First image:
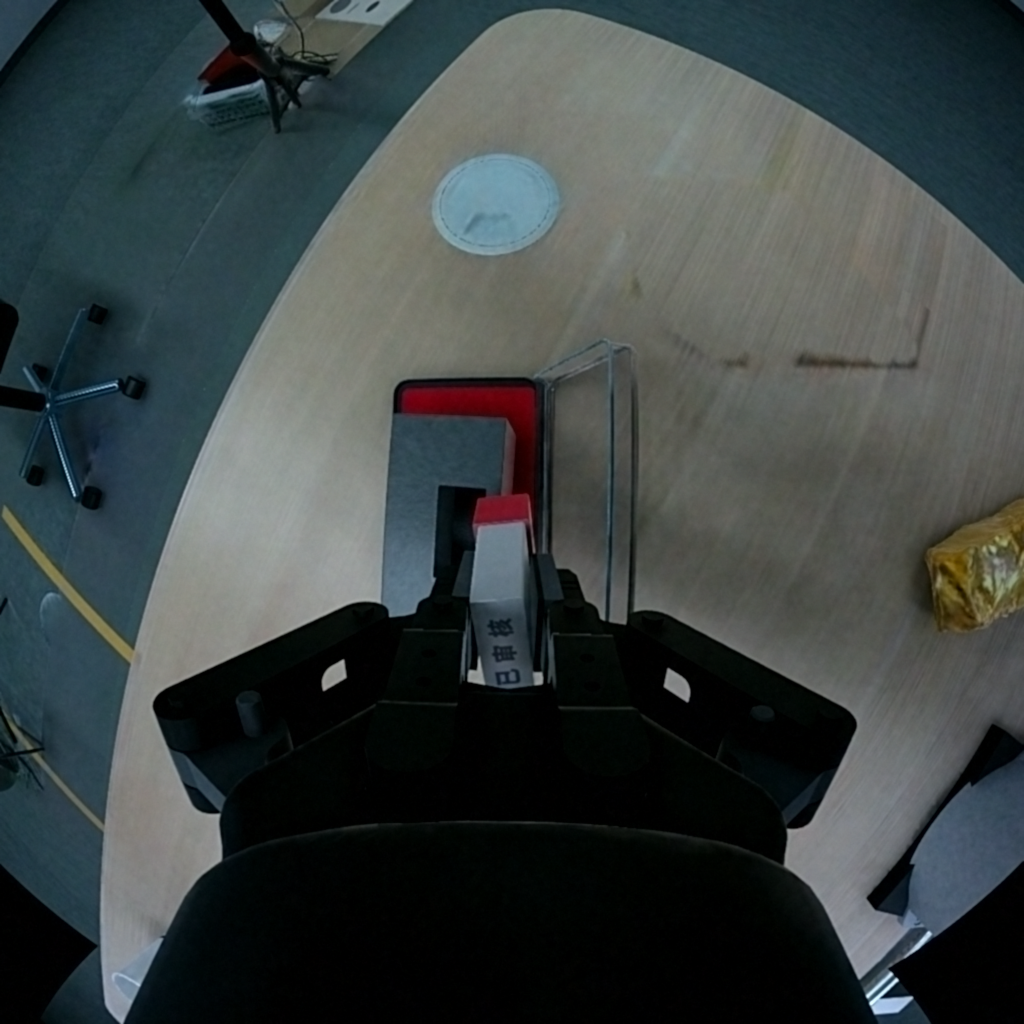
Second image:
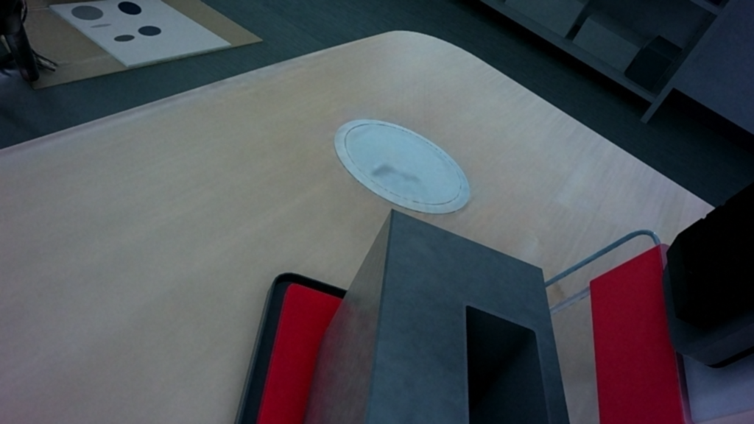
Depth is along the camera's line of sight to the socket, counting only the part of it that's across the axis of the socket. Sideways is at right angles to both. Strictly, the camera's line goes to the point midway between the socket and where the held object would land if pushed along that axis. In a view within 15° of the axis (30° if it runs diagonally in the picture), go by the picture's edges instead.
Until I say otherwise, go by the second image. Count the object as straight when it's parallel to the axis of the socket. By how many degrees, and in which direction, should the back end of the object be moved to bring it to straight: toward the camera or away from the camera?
16°, away from the camera

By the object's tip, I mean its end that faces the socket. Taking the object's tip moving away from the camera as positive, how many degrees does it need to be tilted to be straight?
-16°

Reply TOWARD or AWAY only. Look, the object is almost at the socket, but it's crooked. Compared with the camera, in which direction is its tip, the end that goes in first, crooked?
AWAY

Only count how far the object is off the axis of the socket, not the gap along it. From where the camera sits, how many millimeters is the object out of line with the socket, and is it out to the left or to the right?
17.6 mm, to the right

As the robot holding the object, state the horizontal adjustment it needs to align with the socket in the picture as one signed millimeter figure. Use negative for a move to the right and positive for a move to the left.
+17.6 mm

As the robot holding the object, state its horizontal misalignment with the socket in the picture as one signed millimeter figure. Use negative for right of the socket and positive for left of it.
-17.6 mm

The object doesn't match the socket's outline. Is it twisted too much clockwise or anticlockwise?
anticlockwise

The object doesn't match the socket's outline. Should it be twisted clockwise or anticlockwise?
clockwise

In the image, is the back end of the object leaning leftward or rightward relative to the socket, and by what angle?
Rightward, 17°

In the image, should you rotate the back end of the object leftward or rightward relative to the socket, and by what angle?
Leftward, 17°
